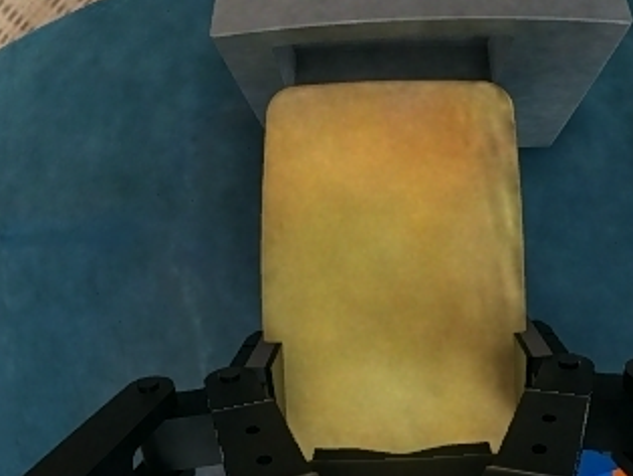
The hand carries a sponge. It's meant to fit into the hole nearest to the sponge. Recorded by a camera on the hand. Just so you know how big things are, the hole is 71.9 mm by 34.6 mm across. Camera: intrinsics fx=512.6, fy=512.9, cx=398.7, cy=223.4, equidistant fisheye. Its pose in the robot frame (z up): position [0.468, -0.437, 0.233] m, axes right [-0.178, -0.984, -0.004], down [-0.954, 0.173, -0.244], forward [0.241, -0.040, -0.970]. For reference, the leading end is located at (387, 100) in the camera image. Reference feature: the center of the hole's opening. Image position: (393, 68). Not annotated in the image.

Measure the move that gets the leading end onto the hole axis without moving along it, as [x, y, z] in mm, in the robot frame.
[-0.3, -2.2, 0.2]
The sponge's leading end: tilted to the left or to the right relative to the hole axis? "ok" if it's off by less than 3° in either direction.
ok
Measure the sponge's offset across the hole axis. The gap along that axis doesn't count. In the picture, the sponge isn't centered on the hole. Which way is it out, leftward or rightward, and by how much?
Leftward, 2.2 mm
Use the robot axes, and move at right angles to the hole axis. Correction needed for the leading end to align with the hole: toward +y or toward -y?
-y
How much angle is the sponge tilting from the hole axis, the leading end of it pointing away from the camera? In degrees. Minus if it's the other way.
-5
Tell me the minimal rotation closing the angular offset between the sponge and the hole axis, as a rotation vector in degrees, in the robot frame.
[1, 5, 1]
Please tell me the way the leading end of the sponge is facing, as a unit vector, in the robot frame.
[0.99, -0.14, 0.09]
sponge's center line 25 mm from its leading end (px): (390, 179)
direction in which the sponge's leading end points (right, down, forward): [-0.04, -0.99, 0.15]
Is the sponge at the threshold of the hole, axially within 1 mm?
no
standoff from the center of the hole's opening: 11.6 mm
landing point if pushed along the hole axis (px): (386, 69)
